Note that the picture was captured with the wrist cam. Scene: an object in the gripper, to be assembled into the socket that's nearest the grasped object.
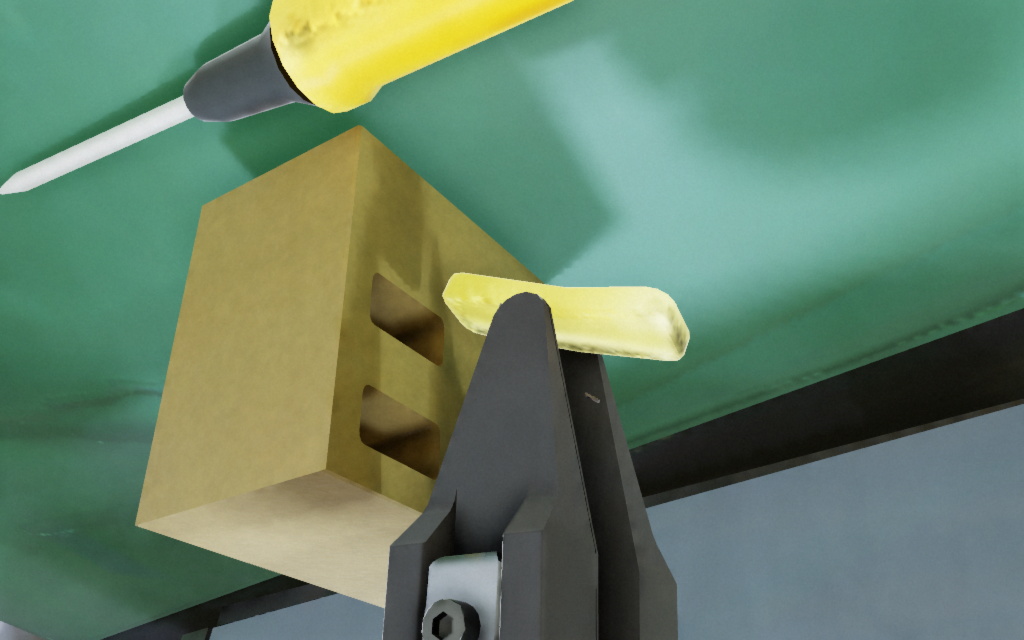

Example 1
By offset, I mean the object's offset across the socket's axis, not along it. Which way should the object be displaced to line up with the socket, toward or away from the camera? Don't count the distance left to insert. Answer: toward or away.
away
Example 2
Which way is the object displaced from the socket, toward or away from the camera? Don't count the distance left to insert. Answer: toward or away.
toward
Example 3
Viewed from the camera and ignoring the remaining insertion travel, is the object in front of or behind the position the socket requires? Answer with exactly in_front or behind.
in_front
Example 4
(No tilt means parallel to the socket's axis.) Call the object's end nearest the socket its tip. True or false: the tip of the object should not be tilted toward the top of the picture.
True
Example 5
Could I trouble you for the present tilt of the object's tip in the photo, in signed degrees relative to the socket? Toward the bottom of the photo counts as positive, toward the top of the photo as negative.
-22°
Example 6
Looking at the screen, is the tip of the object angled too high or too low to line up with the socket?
Too high
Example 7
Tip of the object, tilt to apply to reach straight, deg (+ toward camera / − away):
9°
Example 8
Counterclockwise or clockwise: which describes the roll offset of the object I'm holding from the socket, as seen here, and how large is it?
Clockwise, 6°.
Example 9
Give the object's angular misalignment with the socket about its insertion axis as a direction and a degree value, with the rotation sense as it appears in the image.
clockwise 6 deg
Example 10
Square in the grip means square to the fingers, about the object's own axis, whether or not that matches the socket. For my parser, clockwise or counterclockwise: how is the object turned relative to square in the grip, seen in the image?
clockwise
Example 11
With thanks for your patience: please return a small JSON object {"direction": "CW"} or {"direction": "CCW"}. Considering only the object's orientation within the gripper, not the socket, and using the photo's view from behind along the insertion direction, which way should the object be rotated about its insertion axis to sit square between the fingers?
{"direction": "CCW"}
